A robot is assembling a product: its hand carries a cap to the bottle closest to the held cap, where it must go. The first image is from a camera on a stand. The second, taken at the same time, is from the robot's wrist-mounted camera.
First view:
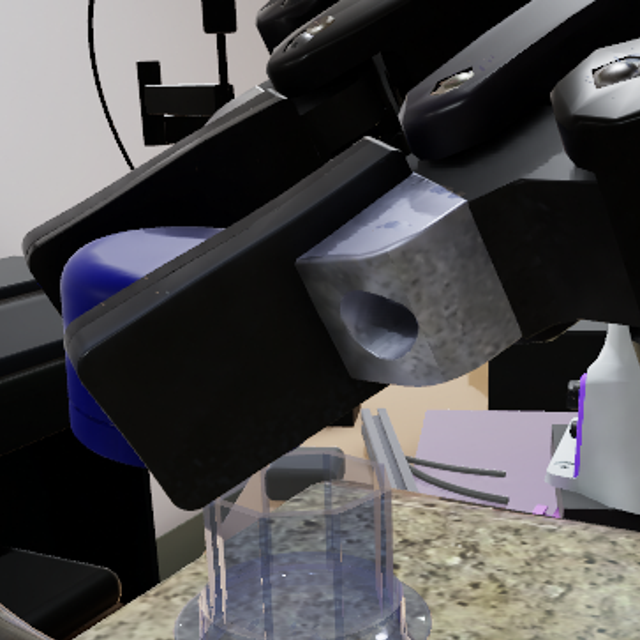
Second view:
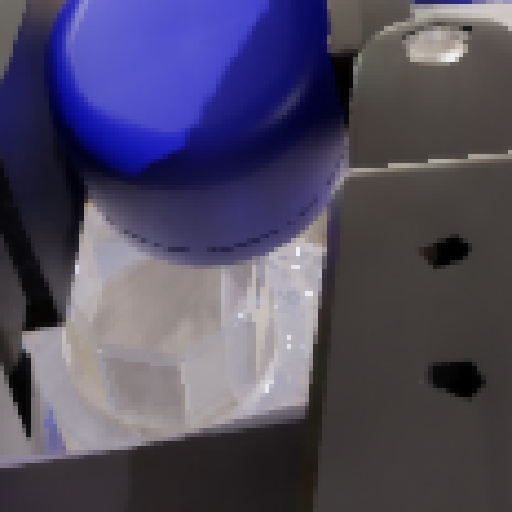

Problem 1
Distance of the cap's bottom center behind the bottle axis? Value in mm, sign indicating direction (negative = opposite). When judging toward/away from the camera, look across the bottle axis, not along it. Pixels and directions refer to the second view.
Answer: 10.3

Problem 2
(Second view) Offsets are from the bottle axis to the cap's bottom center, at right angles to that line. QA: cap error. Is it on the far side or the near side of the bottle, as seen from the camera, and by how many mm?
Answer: Far side, 10.3 mm

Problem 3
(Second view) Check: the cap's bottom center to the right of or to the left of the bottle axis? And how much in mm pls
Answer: 7.0 mm right

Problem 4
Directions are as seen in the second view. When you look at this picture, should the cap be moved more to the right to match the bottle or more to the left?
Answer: left

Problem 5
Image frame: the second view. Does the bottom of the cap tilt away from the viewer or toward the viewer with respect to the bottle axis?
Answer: Away

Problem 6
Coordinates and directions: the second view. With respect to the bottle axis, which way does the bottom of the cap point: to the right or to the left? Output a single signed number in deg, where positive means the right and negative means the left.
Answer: 7

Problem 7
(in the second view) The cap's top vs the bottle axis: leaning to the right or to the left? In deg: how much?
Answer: 7° left
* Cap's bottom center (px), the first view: (194, 420)
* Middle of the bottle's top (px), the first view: (296, 480)
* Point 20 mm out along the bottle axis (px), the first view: (288, 316)
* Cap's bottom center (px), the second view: (215, 145)
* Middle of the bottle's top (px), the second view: (162, 266)
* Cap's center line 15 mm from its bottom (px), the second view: (192, 68)
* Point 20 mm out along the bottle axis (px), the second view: (148, 168)
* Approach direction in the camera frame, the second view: [-0.01, 0.57, 0.82]
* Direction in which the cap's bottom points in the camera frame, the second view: [0.11, 0.52, 0.85]
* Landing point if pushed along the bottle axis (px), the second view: (217, 179)
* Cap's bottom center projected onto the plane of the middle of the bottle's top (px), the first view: (199, 475)

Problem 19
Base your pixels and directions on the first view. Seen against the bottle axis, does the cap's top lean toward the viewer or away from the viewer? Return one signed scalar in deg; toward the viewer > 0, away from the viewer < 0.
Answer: 6

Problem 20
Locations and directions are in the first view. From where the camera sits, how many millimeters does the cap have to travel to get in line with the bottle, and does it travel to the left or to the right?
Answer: 11.8 mm, to the right

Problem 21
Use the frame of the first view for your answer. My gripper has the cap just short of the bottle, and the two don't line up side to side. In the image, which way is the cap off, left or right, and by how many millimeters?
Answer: Left, 11.8 mm
